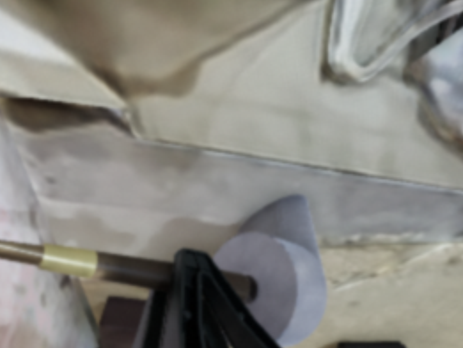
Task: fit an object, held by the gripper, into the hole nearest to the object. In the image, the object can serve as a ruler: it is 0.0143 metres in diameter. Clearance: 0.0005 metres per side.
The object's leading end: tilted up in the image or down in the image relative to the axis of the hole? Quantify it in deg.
down, 2°

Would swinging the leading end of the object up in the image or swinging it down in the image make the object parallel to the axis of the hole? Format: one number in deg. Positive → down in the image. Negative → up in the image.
-2

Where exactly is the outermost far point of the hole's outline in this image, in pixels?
[233, 288]

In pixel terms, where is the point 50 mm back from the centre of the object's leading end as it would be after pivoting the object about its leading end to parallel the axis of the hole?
[154, 279]

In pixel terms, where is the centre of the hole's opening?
[245, 289]

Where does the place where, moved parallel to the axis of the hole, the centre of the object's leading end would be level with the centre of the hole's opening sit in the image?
[253, 290]

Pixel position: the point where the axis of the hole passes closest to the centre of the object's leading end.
[231, 288]

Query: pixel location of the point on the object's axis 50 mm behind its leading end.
[146, 273]

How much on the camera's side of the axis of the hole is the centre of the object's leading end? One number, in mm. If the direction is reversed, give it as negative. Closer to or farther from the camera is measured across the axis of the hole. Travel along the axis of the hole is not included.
5

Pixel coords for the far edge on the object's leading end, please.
[230, 287]

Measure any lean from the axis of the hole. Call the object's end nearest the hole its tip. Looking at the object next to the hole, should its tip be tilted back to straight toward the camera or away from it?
Its tip should be tilted back away from the camera.

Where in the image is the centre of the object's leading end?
[240, 288]
